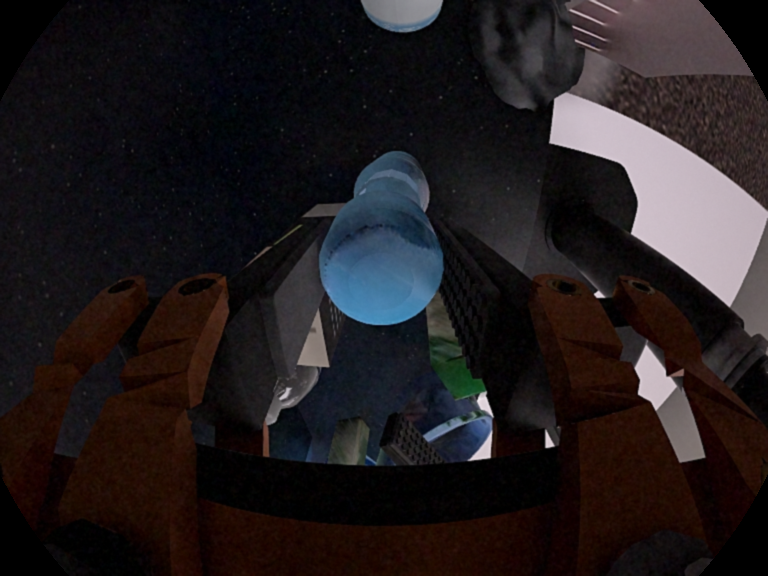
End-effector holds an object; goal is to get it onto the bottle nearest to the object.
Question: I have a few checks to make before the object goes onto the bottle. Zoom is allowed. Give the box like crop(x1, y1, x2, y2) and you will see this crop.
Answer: crop(270, 110, 450, 290)
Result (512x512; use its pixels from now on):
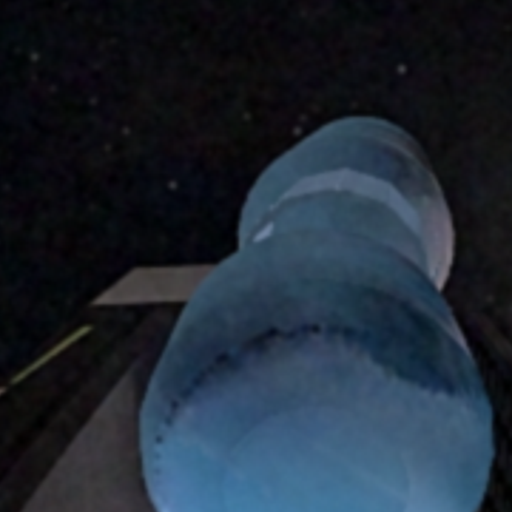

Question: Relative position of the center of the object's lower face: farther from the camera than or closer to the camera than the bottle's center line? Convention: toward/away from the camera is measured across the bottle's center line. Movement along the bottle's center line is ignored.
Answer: Farther

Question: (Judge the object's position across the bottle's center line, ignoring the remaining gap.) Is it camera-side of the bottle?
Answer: No.

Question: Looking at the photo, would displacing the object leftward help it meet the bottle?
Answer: Yes

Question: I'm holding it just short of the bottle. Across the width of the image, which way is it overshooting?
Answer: To the right.

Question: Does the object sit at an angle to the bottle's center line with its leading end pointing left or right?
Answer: Left

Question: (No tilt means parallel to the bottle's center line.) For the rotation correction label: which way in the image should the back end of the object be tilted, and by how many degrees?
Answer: Left, 5°
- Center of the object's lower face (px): (317, 371)
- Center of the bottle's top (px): (332, 286)
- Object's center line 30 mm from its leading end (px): (316, 480)
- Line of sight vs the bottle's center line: 15°
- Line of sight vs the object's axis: 21°
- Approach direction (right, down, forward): [0.08, -0.49, 0.87]
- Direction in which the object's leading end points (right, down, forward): [0.00, -0.50, 0.86]
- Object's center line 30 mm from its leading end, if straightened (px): (290, 475)
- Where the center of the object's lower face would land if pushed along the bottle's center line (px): (333, 308)
